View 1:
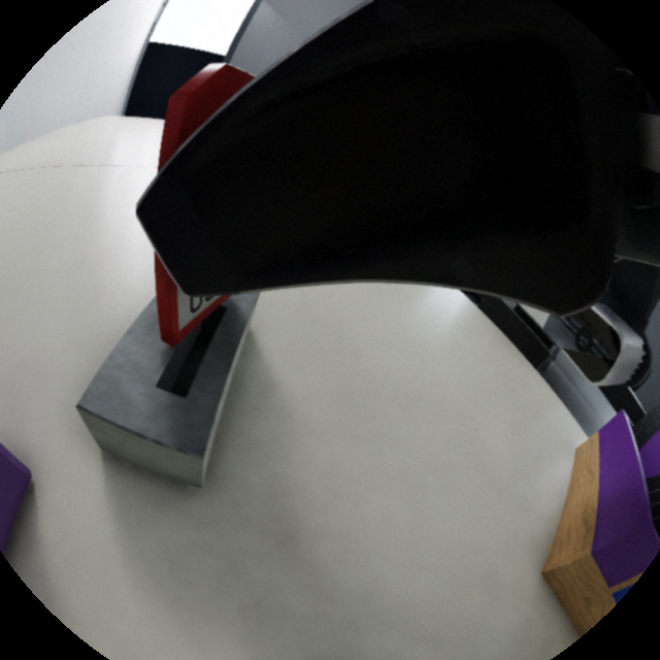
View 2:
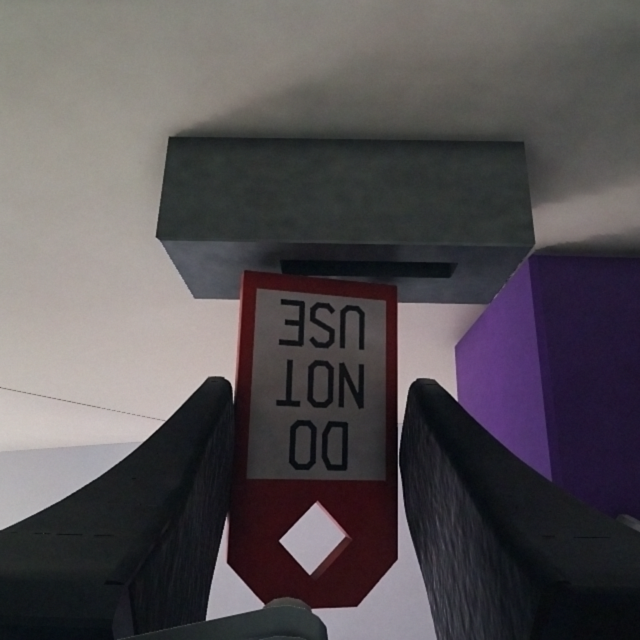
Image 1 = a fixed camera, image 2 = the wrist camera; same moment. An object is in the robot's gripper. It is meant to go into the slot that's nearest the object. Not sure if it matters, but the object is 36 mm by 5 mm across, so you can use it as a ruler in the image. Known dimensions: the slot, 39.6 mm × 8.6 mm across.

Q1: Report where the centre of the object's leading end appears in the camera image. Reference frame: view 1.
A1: [203, 312]
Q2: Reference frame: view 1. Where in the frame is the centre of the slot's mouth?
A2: [195, 340]
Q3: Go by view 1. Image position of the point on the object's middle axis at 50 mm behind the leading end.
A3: [221, 145]
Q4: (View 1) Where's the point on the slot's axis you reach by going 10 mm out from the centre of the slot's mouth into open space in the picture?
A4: [199, 314]
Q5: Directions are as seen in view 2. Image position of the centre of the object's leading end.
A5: [320, 280]
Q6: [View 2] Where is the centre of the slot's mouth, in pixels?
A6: [367, 269]
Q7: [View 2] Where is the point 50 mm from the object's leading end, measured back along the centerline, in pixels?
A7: [314, 508]
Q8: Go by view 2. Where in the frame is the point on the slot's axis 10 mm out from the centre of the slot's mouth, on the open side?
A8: [367, 310]
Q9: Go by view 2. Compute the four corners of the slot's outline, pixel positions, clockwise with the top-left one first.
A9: [279, 259], [458, 262], [450, 278], [282, 275]
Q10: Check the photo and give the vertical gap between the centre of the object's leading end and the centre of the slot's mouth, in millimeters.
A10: 2.3 mm
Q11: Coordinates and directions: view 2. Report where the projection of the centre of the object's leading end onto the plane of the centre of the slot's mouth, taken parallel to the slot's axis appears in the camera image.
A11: [321, 271]
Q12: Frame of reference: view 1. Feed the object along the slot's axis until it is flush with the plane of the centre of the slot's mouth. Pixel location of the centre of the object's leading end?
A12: [202, 317]
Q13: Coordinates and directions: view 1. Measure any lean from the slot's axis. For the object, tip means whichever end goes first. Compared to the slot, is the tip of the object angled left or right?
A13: Right.
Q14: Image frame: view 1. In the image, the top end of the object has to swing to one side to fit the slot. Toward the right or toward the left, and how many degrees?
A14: Toward the right, 6°
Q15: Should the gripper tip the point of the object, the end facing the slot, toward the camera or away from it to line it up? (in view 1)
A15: Away from it
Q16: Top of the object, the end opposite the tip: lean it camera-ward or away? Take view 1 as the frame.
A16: Camera-ward
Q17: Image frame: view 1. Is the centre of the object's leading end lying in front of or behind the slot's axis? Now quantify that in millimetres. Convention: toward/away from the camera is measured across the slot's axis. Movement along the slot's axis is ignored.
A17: Behind, 10.7 mm
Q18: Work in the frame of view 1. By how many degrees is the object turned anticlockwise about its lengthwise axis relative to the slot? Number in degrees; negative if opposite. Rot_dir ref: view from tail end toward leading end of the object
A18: -15
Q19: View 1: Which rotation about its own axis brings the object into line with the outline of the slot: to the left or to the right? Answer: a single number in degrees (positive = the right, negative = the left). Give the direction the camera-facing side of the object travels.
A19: 15
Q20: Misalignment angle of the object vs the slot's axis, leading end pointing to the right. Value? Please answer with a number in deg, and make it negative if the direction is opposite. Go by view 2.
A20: 1
